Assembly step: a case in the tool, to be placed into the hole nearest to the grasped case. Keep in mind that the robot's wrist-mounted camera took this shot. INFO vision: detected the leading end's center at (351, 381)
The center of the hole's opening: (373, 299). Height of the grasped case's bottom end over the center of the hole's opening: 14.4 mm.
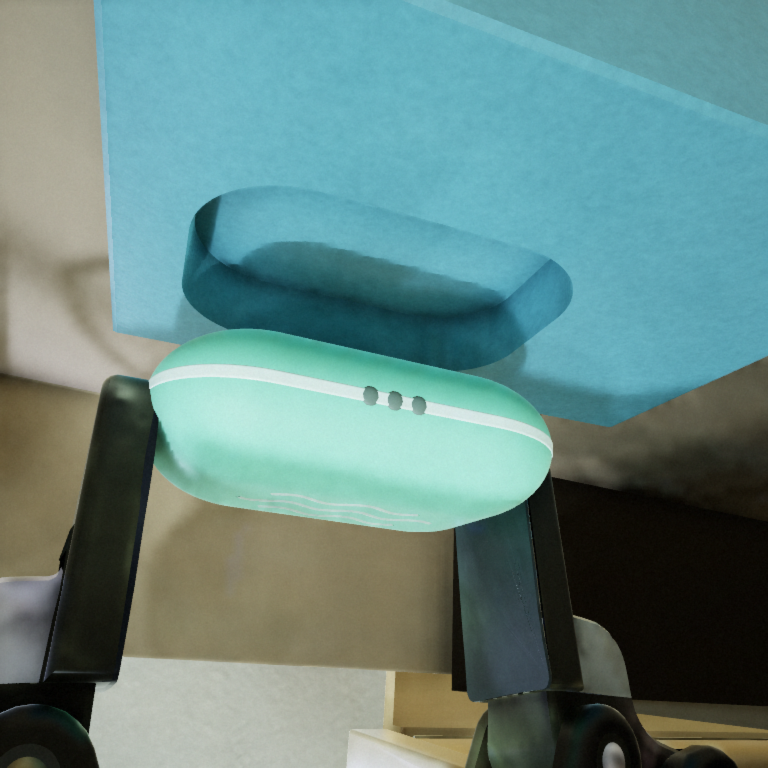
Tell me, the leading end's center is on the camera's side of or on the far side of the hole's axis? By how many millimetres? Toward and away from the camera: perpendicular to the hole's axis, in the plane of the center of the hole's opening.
2.1 mm to the far side
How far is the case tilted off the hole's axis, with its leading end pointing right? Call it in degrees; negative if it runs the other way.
1
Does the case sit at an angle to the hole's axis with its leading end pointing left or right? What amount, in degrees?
1° right
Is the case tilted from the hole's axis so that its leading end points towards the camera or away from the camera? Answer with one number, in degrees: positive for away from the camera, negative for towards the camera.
-1
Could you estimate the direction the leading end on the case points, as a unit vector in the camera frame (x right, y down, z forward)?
[0.08, -0.93, 0.37]
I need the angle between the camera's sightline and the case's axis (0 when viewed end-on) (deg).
68
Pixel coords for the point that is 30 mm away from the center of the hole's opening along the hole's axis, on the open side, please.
(361, 471)
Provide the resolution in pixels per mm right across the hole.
5.9
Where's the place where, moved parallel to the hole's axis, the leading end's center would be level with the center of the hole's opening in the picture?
(357, 304)
